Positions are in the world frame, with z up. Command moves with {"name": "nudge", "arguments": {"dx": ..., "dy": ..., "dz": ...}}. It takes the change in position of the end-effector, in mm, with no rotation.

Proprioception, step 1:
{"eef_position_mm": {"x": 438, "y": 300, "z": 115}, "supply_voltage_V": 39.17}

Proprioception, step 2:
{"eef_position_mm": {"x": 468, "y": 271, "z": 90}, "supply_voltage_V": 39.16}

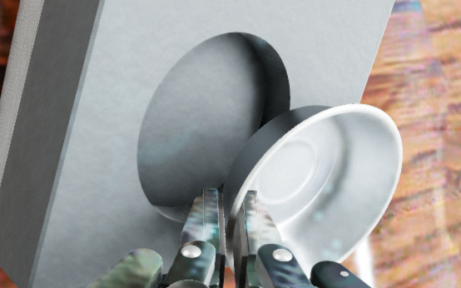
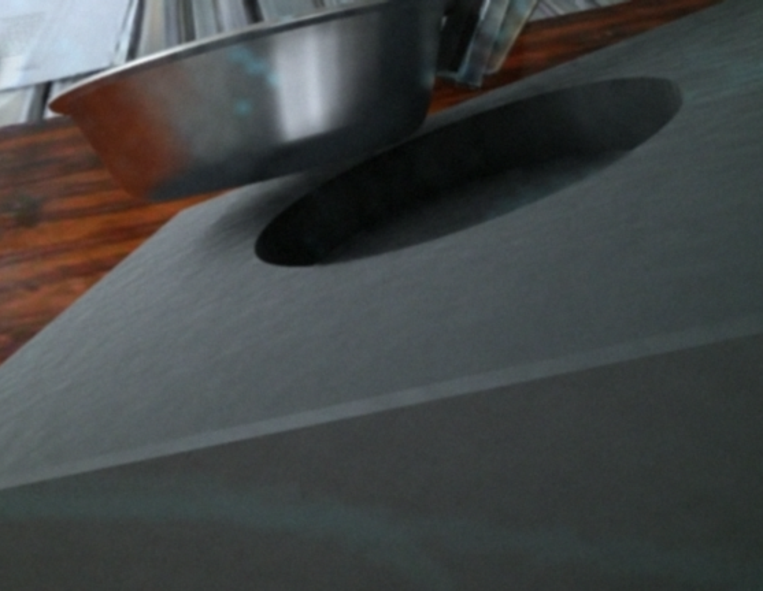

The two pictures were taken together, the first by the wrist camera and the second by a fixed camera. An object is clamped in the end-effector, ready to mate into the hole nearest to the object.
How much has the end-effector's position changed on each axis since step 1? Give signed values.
{"x": 30, "y": -29, "z": -25}
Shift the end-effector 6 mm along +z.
{"name": "nudge", "arguments": {"dx": 0, "dy": 0, "dz": 6}}
